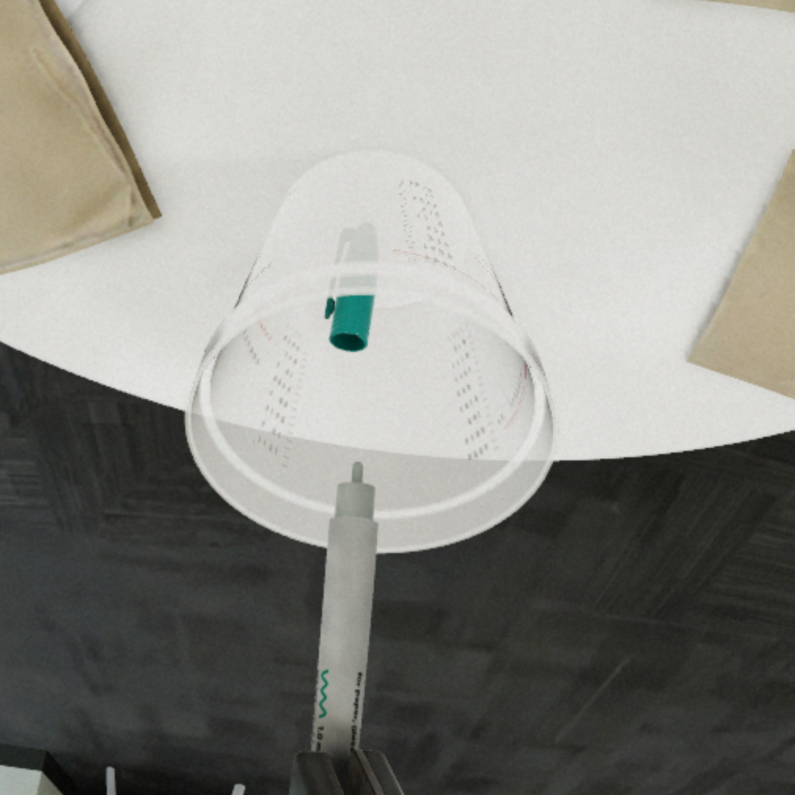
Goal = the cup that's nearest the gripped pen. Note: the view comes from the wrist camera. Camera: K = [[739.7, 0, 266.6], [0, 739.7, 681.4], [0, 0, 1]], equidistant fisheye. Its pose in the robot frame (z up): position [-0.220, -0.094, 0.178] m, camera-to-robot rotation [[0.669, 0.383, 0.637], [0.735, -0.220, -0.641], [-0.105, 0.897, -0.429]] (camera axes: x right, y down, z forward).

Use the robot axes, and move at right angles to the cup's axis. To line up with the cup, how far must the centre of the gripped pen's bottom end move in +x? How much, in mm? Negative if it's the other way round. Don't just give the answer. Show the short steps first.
Move right ≈ 3.1 mm, along [0.61, 0.79, 0.00]
Move away from the camera ≈ 2.6 mm, along [0.79, -0.61, 0.00]
x: 3.1 × 0.61 + 2.6 × 0.79 = 3.9 mm
=> +3.9
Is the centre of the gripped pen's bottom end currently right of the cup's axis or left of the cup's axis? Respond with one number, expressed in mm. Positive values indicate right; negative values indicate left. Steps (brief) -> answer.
Leading end at [358, 461], cup at [371, 444]
Gap along the axis ≈ 8.6 mm
Pushed straight in, it lands at [359, 436]
Its miss has a component of 12.4 px left
Scale that way ≈ 3.99 px/mm
Offset = 12.4 / 3.99 = 3.1 mm
=> -3.1
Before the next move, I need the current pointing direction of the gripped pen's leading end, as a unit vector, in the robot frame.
[-0.32, 0.28, -0.90]
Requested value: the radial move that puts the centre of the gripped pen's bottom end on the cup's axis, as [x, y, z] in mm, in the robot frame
[4.0, 0.8, 0.0]
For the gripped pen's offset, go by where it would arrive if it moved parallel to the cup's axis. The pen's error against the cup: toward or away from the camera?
Toward
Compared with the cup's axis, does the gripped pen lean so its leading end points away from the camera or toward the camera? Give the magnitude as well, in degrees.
toward, 25°
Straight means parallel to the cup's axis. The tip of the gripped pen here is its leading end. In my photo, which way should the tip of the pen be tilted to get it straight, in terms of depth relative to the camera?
Away from the camera
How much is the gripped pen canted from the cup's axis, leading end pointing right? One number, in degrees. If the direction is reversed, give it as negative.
+2
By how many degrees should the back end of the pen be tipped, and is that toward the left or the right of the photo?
2°, toward the right.
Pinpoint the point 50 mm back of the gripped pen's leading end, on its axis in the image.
[342, 667]
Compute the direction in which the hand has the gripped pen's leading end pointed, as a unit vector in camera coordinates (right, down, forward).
[0.09, -1.00, 0.00]
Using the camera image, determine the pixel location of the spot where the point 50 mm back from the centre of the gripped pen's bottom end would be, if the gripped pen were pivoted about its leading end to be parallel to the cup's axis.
[348, 641]
